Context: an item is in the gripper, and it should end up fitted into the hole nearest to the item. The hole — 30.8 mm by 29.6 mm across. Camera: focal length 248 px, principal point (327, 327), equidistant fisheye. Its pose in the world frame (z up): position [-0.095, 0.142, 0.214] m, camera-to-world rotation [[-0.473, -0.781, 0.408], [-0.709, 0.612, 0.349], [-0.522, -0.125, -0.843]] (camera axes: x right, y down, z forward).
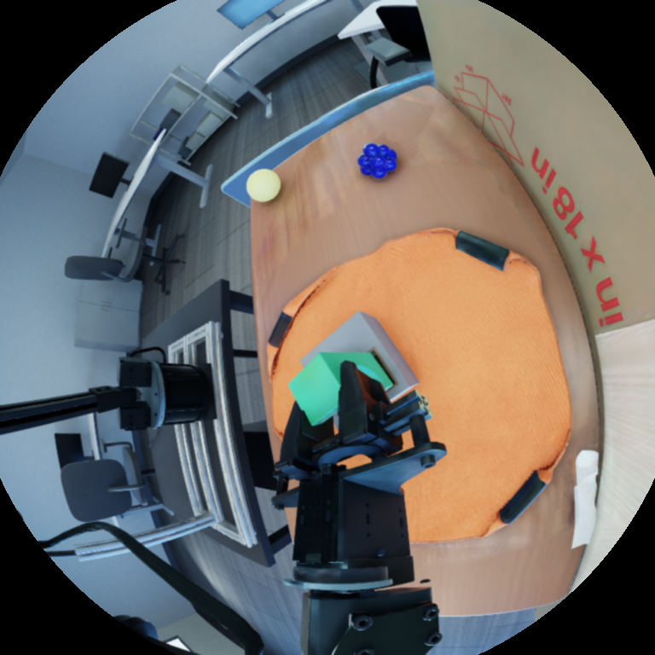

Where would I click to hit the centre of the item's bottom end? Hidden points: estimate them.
(367, 380)
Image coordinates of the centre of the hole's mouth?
(368, 378)
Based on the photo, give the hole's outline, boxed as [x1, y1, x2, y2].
[343, 349, 395, 405]
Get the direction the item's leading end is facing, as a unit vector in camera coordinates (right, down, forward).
[0.59, 0.09, 0.80]
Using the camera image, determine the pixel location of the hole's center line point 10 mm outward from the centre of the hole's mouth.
(362, 378)
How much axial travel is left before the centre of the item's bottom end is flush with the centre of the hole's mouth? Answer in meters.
0.0039 m
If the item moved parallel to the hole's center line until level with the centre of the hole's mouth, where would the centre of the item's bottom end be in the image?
(369, 380)
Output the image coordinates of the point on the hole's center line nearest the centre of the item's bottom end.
(366, 378)
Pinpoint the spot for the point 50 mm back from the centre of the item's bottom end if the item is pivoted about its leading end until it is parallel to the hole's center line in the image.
(332, 386)
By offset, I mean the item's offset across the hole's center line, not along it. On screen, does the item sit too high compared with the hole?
No
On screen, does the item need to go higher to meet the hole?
Yes
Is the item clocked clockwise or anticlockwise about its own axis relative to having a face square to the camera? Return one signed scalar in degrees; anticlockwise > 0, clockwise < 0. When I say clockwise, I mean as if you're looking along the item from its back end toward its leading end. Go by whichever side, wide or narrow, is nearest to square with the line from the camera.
+26
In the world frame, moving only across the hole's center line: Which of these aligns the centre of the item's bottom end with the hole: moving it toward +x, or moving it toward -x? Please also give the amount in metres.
+x, 0.0020 m
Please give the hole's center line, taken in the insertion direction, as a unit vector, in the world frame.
[0.00, 0.00, -1.00]
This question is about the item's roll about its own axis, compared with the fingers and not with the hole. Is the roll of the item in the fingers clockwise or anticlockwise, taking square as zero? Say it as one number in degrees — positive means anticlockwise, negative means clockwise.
+6
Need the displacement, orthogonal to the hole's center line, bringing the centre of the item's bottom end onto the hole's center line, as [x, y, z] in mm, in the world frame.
[2.0, -0.4, 0.0]
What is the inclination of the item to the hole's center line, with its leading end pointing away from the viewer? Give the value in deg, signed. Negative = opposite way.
-5
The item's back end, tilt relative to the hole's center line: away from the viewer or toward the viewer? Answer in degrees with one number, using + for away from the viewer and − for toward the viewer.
+5
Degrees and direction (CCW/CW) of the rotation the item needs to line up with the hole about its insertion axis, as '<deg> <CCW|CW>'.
4 CW
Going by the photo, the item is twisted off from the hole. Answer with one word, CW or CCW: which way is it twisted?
CCW
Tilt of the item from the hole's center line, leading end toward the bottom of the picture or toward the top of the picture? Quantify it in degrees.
Up, 1 degree
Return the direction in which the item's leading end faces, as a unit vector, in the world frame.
[-0.02, -0.09, -1.00]
